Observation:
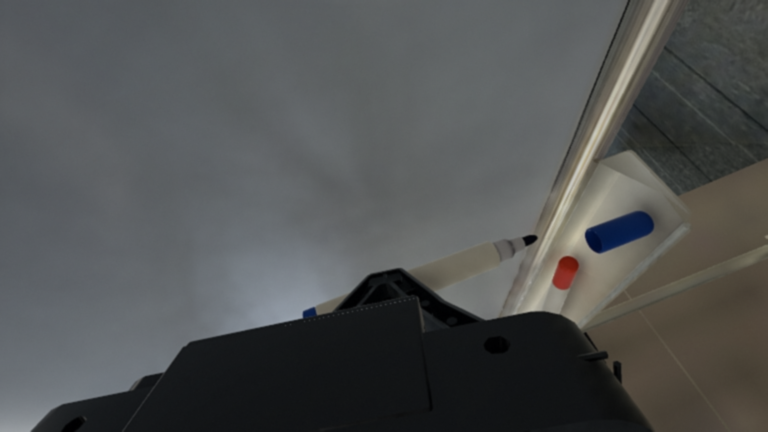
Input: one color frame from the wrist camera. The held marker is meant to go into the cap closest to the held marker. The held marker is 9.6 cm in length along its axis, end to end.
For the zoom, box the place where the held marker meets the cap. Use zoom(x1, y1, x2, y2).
zoom(470, 150, 630, 310)
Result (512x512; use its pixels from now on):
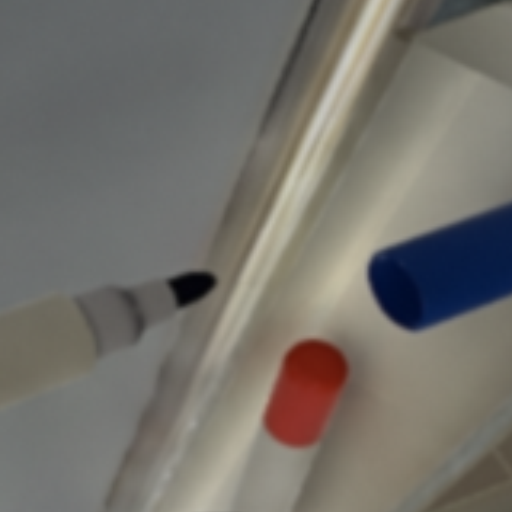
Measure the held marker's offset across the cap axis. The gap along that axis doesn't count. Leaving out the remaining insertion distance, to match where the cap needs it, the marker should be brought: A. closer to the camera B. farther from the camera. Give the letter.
A
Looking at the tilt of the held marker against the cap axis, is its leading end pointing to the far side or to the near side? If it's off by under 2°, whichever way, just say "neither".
Far side
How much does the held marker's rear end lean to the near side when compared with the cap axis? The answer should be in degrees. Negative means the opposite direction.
6
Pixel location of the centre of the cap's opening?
(395, 291)
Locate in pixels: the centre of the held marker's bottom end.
(214, 278)
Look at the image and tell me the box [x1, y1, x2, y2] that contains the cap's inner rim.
[370, 258, 422, 325]
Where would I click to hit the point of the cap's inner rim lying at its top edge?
(377, 258)
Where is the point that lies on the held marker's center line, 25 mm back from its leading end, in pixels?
(38, 345)
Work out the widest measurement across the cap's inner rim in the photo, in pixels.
76 px
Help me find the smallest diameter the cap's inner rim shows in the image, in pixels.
38 px
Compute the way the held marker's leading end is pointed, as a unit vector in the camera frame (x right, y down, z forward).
[0.93, -0.32, 0.17]
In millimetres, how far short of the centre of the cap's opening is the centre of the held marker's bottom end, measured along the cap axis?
18.8 mm
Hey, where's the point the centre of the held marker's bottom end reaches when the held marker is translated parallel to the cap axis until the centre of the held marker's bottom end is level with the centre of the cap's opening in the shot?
(348, 224)
